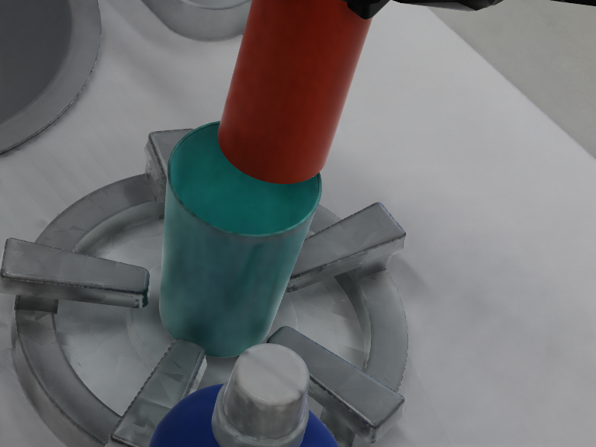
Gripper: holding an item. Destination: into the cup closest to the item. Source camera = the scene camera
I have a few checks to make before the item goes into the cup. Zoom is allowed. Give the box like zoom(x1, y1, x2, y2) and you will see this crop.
zoom(130, 0, 480, 350)
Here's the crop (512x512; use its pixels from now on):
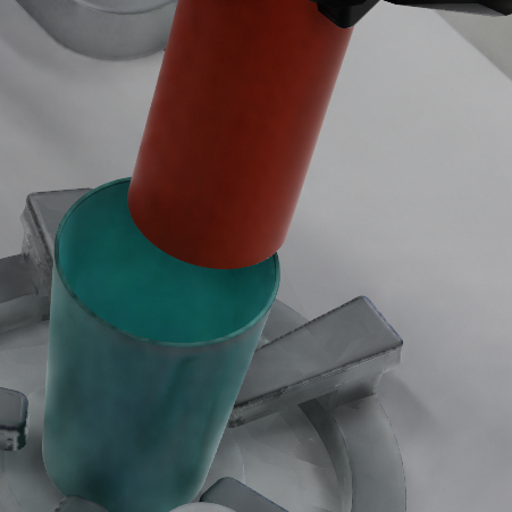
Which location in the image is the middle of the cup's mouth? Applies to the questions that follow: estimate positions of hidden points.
(168, 258)
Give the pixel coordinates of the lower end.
(208, 211)
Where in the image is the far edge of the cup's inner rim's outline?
(185, 182)
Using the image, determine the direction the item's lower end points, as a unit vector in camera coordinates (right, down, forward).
[-0.21, 0.69, 0.69]
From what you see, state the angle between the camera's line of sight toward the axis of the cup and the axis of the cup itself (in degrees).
43.1°
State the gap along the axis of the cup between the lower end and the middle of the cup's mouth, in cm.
0.5 cm
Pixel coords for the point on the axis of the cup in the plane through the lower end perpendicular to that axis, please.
(171, 242)
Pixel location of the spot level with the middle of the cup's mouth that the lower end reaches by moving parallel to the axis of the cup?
(204, 227)
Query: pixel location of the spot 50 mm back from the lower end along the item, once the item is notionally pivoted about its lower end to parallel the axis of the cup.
(248, 37)
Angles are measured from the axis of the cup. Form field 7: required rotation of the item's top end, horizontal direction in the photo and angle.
Left, 2.1°
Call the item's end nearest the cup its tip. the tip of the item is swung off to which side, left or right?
left
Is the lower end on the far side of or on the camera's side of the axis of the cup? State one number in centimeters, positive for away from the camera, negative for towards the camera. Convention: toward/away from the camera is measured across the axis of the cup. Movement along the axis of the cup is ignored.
1.1
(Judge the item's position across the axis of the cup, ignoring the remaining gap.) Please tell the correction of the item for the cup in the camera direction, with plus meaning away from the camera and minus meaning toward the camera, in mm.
-11 mm
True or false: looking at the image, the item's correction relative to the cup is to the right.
False
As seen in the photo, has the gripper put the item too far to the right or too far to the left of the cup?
It has put it too far to the right.
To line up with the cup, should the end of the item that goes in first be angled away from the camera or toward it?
away
